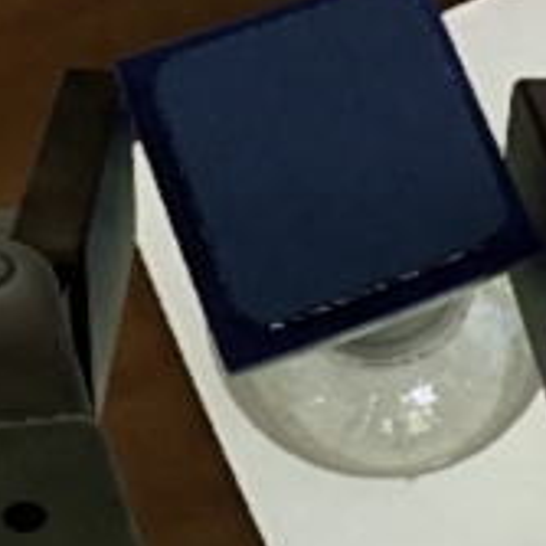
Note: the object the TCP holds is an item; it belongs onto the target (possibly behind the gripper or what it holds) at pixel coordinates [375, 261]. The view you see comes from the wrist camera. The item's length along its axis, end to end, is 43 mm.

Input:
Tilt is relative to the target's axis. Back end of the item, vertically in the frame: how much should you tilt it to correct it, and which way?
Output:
2°, up

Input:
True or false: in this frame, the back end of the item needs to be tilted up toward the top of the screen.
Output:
True

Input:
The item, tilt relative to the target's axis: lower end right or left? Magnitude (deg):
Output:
Left, 7°

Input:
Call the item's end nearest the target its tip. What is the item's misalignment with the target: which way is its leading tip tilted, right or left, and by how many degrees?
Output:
Left, 7 degrees

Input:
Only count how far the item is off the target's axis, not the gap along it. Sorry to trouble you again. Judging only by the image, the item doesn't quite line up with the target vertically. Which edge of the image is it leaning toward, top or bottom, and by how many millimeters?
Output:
Top, 2.0 mm

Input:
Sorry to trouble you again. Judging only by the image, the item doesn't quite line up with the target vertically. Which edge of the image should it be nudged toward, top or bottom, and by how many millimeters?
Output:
Bottom, 2.0 mm

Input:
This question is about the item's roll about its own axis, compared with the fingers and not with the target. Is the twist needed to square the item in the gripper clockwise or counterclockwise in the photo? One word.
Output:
clockwise

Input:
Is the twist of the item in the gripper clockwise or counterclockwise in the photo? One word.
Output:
counterclockwise

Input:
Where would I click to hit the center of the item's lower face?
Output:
(309, 217)

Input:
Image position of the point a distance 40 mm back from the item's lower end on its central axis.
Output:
(327, 155)

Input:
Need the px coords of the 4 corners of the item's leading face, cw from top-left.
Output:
(143, 141), (380, 59), (477, 288), (233, 382)

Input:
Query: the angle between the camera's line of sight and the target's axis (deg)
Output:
9°

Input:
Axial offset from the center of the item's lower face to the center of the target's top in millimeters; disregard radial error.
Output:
Can't tell exactly when looking along the axis: about 19 to 39 mm. A side view would help.

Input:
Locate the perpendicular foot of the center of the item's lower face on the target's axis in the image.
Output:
(370, 233)

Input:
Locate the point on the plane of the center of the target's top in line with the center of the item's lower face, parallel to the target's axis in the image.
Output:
(321, 247)
